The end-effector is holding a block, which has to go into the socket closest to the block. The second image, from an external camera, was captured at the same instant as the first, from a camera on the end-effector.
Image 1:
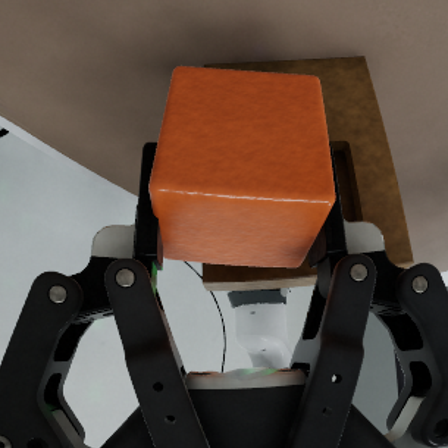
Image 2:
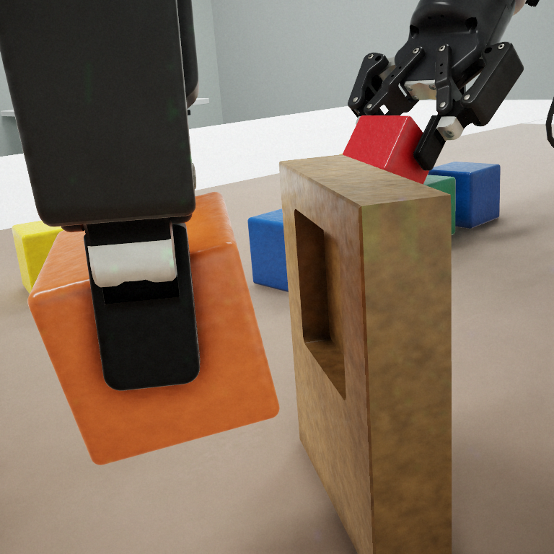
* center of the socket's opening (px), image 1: [303, 192]
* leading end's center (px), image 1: [234, 207]
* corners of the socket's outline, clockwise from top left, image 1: [244, 146], [348, 140], [366, 240], [249, 250]
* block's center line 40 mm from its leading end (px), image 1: [243, 143]
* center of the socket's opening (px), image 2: [318, 298]
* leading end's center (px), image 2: [250, 295]
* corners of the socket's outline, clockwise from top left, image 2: [293, 207], [337, 240], [346, 403], [303, 342]
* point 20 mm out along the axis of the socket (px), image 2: [258, 307]
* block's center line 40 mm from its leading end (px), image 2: [105, 334]
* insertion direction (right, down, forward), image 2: [0.97, -0.14, 0.19]
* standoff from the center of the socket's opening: 27.1 mm
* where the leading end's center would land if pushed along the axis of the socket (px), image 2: [345, 281]
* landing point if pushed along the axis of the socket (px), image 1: [235, 228]
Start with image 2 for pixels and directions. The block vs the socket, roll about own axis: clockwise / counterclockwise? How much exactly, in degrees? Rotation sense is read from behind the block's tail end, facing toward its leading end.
clockwise, 4.5°
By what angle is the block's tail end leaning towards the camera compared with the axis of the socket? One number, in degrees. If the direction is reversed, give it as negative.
-8.2
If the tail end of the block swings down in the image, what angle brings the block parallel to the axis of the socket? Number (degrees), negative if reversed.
-6.6
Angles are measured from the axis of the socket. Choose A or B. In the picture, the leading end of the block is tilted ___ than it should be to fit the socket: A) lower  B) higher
B
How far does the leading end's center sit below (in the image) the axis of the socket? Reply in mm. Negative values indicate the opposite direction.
-3.8
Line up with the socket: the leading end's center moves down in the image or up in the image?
down
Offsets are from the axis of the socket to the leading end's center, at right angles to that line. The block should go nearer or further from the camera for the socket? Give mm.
Further, 34.1 mm.
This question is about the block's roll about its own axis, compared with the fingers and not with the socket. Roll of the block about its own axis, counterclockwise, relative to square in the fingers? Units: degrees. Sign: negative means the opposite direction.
-5.0
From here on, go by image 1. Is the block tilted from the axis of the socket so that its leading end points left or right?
left
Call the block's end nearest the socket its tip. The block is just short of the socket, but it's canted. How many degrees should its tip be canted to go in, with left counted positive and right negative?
-3.5°
